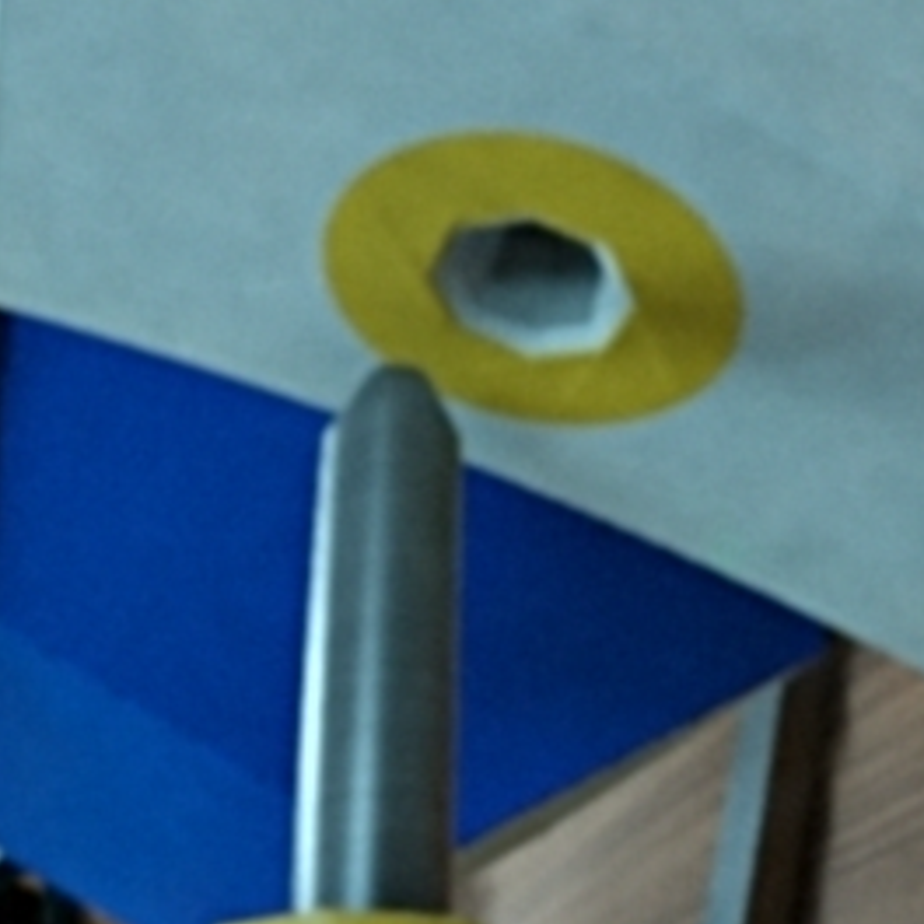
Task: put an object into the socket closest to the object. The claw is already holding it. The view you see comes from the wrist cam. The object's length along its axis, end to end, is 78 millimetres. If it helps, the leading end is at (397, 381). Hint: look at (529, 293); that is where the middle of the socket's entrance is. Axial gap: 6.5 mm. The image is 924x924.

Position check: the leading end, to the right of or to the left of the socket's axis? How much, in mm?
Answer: 5.9 mm left
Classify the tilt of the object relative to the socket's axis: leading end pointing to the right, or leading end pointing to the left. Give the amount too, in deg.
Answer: 12° left
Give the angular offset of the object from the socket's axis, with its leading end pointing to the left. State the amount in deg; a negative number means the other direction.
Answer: 12
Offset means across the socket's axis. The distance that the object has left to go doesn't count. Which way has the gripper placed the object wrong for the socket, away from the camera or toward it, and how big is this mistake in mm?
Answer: Away from the camera, 4.2 mm.
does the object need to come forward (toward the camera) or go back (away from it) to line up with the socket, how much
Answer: forward, 4.2 mm
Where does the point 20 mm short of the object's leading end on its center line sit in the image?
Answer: (383, 665)
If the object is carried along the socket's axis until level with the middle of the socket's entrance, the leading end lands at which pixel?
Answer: (423, 308)
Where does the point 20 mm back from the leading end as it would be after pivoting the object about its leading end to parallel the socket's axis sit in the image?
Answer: (307, 656)
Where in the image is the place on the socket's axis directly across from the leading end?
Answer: (506, 367)
